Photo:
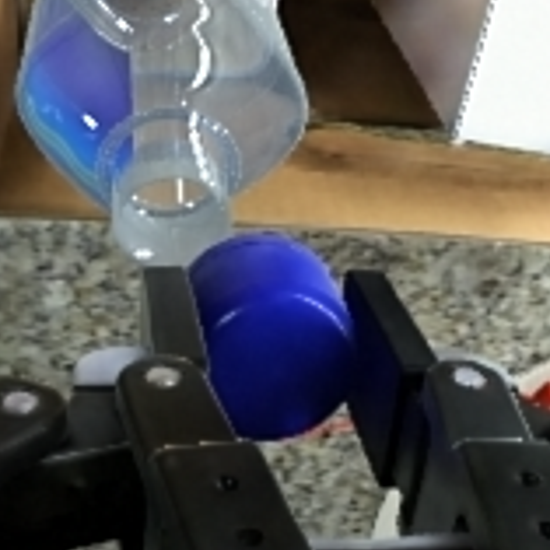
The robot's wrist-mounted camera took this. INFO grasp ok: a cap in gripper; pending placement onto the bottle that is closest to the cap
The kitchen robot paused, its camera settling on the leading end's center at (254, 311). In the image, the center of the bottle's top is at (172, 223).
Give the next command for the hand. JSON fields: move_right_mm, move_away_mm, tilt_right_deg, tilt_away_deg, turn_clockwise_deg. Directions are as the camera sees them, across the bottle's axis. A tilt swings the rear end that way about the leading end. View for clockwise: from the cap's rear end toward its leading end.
{"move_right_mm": -13.7, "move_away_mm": 1.3, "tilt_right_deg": -4, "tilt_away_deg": 12, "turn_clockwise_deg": 0}

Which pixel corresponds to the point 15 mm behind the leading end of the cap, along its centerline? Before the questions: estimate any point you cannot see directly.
(268, 351)

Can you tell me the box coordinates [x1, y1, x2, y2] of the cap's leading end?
[170, 233, 336, 383]

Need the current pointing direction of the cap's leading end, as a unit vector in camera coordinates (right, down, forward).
[-0.01, -0.53, 0.85]

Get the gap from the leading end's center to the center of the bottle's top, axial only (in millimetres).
32 mm

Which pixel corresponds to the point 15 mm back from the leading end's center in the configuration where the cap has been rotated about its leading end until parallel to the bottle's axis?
(262, 368)

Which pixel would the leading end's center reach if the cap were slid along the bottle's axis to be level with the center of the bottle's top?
(237, 210)
